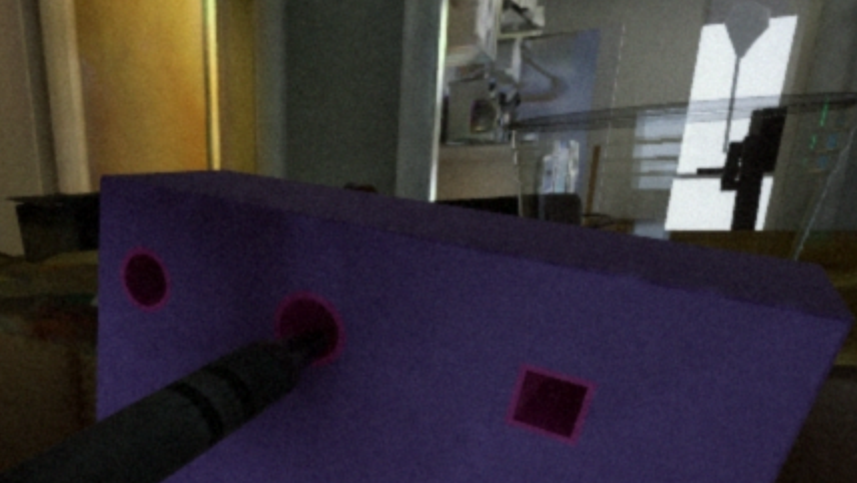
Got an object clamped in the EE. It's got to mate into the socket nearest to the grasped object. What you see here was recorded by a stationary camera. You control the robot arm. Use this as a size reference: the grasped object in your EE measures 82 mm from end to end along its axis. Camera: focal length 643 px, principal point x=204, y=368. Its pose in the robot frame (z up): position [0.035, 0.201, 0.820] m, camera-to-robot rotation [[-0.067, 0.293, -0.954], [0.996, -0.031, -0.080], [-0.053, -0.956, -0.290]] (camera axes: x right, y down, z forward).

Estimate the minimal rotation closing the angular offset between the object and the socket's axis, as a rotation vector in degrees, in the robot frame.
[-3, -4, 1]
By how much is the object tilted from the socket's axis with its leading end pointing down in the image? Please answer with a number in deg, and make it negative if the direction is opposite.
-4
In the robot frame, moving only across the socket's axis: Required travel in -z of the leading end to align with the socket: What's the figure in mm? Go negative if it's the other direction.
-1
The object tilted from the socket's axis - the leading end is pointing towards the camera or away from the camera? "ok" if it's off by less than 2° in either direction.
Towards
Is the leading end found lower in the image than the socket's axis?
Yes
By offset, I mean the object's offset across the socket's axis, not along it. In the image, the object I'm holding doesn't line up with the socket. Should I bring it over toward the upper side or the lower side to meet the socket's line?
upper
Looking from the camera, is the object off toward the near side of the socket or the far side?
Near side
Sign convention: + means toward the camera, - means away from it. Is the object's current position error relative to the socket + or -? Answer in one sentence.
The error is +.
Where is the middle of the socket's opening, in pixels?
x=308, y=330
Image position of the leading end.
x=321, y=338
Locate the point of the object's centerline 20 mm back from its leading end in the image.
x=232, y=393
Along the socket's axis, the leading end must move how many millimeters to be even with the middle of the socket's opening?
1 mm
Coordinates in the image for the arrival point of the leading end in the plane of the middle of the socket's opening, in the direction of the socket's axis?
x=323, y=337
